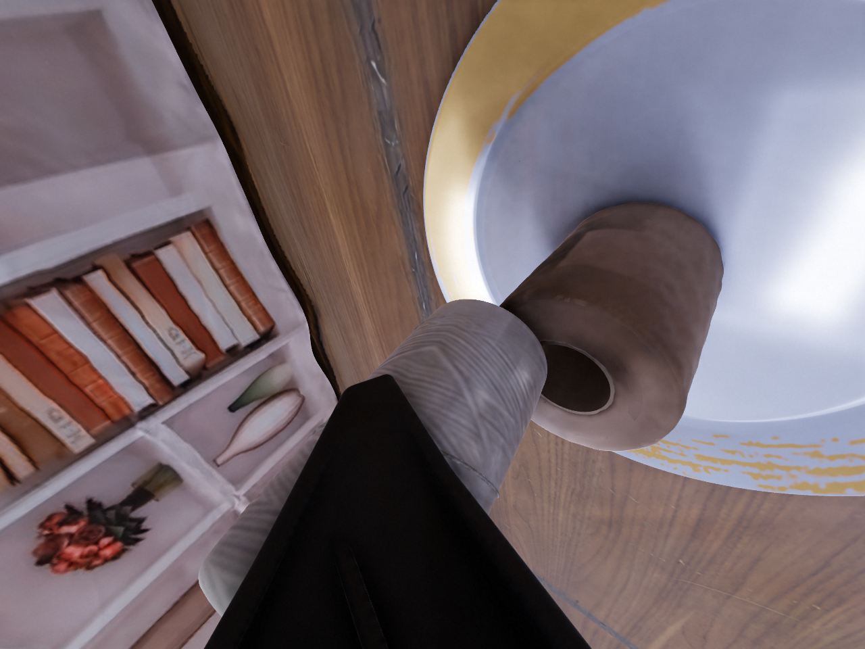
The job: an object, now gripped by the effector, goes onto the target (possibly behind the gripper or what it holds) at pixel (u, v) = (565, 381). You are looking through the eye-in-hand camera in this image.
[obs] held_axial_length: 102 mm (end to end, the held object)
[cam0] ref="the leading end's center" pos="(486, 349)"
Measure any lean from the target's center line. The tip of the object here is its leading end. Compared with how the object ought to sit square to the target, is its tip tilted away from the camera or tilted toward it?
Away from the camera
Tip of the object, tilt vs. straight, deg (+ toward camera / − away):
-3°
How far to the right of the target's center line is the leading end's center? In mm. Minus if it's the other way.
-29.6
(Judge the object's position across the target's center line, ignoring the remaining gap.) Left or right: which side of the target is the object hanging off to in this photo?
left
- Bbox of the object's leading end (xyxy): [434, 296, 547, 394]
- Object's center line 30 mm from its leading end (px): (448, 404)
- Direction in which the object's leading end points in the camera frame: [0.52, -0.57, 0.64]
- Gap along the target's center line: 6.5 mm
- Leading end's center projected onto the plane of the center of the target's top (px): (495, 339)
